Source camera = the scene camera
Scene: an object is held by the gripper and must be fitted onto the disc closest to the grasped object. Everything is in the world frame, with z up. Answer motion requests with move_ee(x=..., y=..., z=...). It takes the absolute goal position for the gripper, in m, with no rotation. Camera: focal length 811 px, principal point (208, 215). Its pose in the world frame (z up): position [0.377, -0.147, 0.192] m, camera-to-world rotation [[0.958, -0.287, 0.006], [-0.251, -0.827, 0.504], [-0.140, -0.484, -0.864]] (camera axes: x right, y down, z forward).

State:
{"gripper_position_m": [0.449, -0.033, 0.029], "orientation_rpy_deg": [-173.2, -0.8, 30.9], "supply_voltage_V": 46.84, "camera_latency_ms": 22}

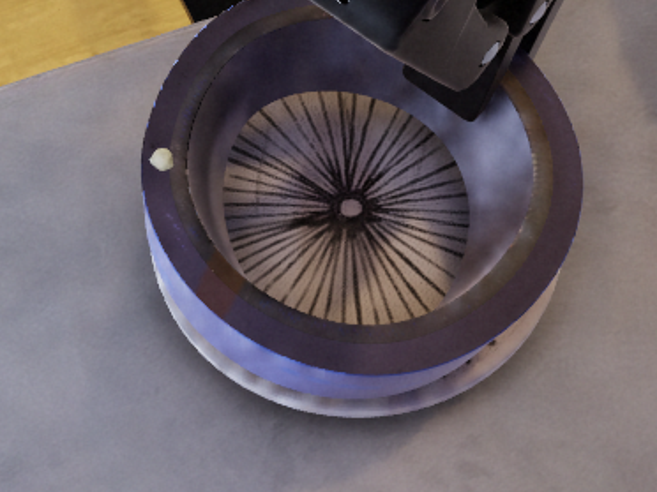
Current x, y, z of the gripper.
[0.449, -0.033, 0.029]

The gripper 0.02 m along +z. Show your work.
Now at [0.449, -0.033, 0.029]
Move by [0.000, 0.000, 0.020]
x: 0.449 + 0.000 = 0.449
y: -0.033 + 0.000 = -0.033
z: 0.029 + 0.020 = 0.049
So: move_ee(x=0.449, y=-0.033, z=0.049)
